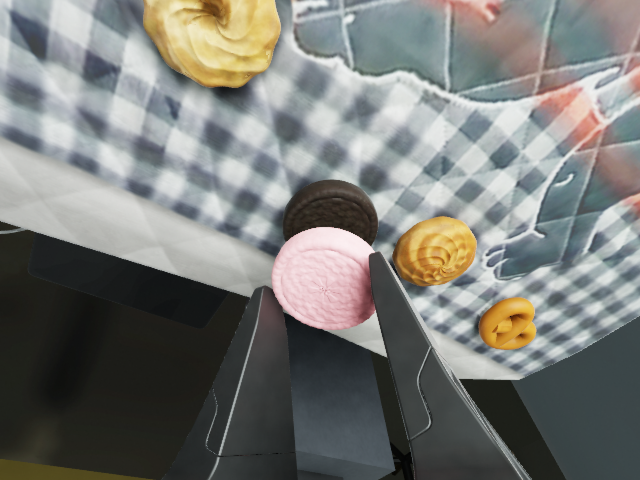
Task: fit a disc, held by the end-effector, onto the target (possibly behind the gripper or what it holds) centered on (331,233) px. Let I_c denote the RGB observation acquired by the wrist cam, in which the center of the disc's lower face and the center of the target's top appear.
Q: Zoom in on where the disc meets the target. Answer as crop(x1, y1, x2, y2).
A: crop(210, 160, 420, 370)
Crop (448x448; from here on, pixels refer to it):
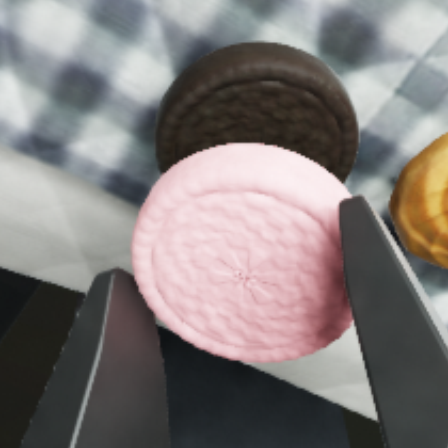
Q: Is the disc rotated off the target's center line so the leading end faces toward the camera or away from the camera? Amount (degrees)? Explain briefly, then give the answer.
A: Leading end at [254, 241]
10 mm back along its center line: [245, 277]
If it were straight, that would be at [260, 283]
The difference has a component of 6.4 px toward the camera
At about 4.38 px/mm, that's 6.4 / 4.38 = 1.5 mm
Its rear end leans asin(1.5 / 10) = 9° that way, so its leading end points away from the camera
Answer: away, 9 deg
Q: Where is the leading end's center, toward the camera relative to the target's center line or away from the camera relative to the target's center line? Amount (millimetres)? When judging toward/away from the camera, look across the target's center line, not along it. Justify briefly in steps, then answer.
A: Leading end at [254, 241], target at [258, 155]
Gap along the axis ≈ 25.3 mm
Pushed straight on, it lands at [243, 155]
Its miss has a component of 2.0 px toward the camera
Scale that way ≈ 4.03 px/mm
Offset = 2.0 / 4.03 = 0.5 mm
Answer: toward, 0.5 mm
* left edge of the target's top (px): [158, 170]
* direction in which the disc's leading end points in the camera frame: [0.18, -0.49, 0.85]
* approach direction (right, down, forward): [-0.06, -0.60, 0.80]
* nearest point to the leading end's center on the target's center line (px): [272, 241]
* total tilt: 16 deg
